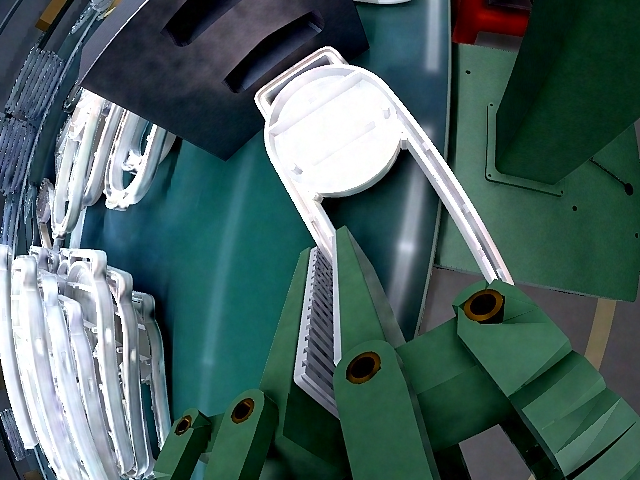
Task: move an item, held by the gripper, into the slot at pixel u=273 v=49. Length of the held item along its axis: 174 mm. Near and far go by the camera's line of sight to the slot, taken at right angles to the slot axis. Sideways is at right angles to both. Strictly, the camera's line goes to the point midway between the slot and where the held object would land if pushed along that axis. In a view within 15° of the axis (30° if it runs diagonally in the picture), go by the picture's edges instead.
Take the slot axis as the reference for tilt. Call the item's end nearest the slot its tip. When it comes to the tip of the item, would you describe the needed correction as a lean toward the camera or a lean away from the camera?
Away

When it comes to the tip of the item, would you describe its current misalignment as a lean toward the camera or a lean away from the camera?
Toward

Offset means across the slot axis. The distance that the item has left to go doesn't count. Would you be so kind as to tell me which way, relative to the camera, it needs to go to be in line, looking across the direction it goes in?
Toward the camera

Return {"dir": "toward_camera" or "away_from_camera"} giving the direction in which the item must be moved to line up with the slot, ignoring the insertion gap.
{"dir": "toward_camera"}

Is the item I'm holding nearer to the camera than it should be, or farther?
It's farther than it should be.

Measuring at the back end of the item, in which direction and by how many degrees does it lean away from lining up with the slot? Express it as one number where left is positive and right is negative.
+6°

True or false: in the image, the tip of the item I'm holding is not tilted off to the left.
True

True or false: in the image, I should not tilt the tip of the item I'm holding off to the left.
False
